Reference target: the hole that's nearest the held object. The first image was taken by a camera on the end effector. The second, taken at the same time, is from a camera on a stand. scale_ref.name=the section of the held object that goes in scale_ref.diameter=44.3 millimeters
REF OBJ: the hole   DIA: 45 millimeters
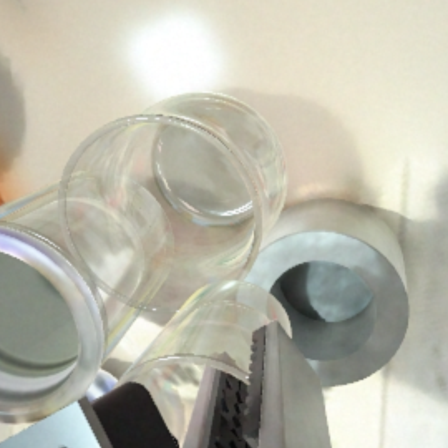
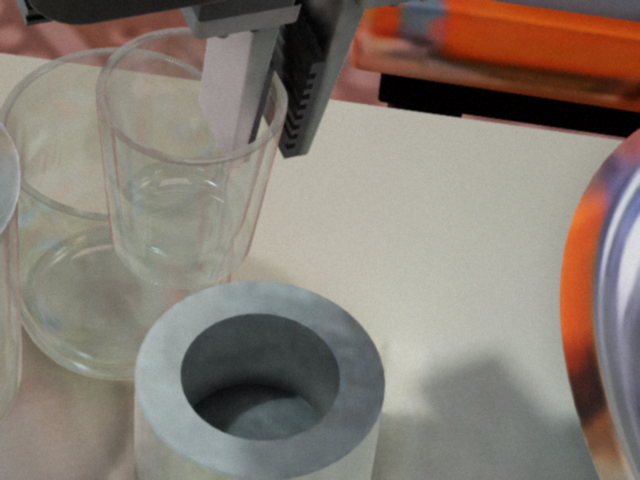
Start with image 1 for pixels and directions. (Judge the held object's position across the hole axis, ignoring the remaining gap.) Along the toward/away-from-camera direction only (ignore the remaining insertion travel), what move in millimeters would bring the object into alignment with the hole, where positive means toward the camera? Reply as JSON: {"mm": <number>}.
{"mm": -5}
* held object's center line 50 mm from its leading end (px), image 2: (191, 108)
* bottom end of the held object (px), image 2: (181, 237)
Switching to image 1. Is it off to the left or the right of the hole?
left
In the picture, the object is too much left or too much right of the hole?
Too much left
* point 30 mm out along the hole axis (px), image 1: (313, 351)
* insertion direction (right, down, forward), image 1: [0.10, -0.29, 0.95]
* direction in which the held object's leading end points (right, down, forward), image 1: [0.07, -0.30, 0.95]
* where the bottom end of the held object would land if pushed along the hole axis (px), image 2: (178, 327)
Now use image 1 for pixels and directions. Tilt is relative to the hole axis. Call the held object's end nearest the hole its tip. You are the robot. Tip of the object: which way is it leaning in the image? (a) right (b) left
b
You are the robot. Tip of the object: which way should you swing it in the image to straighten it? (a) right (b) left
a
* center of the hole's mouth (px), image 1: (320, 312)
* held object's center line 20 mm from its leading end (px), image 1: (223, 361)
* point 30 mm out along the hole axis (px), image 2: (266, 307)
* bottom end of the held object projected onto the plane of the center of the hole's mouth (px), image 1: (257, 280)
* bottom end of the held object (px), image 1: (235, 328)
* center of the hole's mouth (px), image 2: (260, 375)
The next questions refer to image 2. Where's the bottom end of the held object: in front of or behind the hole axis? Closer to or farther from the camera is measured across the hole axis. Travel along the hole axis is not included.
behind
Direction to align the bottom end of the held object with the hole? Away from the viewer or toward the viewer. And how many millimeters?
toward, 16 mm
